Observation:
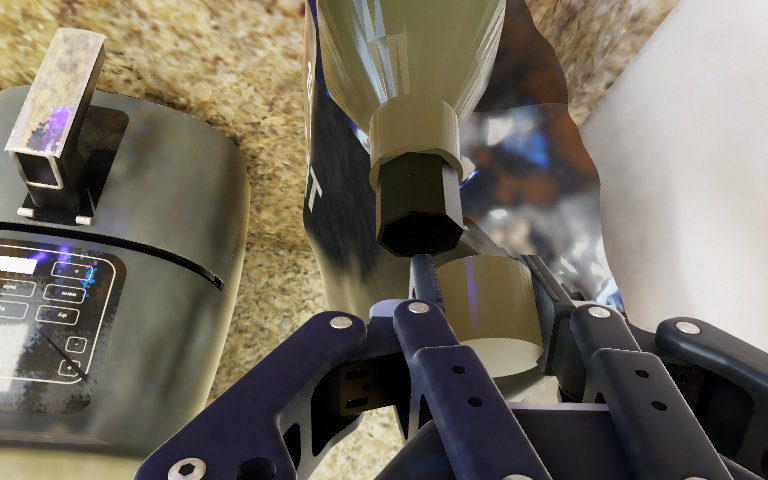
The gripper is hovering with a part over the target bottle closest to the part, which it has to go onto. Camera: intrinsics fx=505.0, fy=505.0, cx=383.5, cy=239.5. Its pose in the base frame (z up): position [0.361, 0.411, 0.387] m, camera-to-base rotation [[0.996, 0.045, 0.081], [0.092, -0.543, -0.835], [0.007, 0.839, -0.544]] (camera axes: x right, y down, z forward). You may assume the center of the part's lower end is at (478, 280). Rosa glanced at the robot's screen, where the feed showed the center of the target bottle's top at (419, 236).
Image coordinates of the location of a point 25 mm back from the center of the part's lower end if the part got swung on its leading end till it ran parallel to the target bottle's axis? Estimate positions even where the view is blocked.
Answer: (487, 358)

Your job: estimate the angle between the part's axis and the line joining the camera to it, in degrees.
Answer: 62°

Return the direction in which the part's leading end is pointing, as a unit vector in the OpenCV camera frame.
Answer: [0.01, -0.83, 0.55]

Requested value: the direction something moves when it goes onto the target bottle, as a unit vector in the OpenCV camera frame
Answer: [-0.01, -0.84, 0.54]

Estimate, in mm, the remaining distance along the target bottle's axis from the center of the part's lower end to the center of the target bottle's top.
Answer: 8.5 mm

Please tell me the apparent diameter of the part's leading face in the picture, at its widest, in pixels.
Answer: 104 px

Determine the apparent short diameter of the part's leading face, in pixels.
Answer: 49 px

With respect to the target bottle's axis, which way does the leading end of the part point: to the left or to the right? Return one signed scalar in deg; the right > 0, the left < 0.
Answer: 1

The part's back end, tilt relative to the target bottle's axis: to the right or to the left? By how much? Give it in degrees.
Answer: Left, 1°

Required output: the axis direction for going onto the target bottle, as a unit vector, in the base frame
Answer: [0.00, 0.00, -1.00]

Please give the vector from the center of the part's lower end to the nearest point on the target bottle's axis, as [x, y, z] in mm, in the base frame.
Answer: [-19.7, 10.6, 0.0]

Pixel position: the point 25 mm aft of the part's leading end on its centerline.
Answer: (486, 358)

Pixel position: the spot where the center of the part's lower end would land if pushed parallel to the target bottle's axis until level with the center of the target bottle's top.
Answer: (475, 257)

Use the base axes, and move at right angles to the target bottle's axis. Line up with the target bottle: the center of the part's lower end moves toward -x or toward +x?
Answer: -x

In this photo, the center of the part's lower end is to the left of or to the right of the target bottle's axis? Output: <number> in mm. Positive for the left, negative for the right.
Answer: -16.5

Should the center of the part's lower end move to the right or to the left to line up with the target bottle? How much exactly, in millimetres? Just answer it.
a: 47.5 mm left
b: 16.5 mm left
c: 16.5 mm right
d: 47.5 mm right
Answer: b

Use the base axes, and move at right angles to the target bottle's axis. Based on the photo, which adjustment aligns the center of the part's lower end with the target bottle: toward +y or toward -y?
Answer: +y

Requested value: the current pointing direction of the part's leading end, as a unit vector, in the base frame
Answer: [0.01, -0.01, -1.00]

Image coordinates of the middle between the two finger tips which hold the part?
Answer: (471, 279)

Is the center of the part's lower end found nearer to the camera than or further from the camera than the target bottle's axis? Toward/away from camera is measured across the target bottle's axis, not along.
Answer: Further

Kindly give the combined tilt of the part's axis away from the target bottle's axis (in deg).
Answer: 1°
